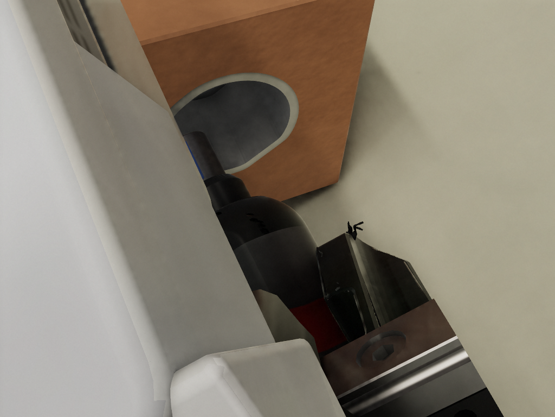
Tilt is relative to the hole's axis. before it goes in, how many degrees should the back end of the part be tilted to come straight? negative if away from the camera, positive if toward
+12°
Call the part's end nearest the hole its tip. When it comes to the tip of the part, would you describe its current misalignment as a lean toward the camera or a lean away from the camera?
Toward
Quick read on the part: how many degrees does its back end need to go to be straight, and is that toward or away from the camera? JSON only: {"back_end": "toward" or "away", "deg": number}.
{"back_end": "toward", "deg": 12}
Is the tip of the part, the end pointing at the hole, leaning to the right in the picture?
No
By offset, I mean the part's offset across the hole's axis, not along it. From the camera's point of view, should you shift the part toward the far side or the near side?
The far side
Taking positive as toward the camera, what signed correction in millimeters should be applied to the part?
-5.7 mm
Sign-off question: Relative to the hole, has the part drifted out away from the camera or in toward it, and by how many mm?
In toward the camera, 5.7 mm
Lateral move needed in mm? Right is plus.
11.7 mm
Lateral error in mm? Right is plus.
-11.7 mm
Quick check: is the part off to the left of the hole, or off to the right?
It's off to the left.
